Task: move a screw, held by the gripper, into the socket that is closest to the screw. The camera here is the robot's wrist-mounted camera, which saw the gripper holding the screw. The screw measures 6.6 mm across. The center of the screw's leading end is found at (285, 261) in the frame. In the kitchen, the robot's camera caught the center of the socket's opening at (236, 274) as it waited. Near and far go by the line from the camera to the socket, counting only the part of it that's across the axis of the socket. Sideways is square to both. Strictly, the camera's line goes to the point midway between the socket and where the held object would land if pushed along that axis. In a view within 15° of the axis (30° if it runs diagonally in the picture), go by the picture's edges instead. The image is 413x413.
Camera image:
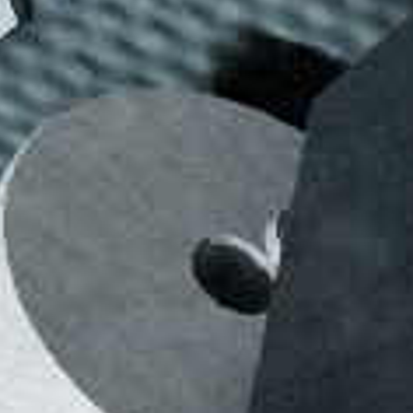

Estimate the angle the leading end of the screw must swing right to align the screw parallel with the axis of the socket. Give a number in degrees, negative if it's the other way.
+15.7
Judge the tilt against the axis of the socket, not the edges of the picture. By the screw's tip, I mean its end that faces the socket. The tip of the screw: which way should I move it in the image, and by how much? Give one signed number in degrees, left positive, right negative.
-15.7°
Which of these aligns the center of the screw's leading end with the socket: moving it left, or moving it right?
Left
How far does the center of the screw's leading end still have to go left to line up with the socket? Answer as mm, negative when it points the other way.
+2.7
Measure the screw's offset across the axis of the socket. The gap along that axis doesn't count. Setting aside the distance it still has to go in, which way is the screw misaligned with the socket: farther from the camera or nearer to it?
Farther
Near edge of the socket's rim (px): (217, 303)
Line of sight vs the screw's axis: 54.8 degrees
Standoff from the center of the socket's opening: 1.3 mm
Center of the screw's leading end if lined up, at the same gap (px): (243, 263)
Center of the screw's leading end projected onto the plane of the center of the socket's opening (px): (278, 271)
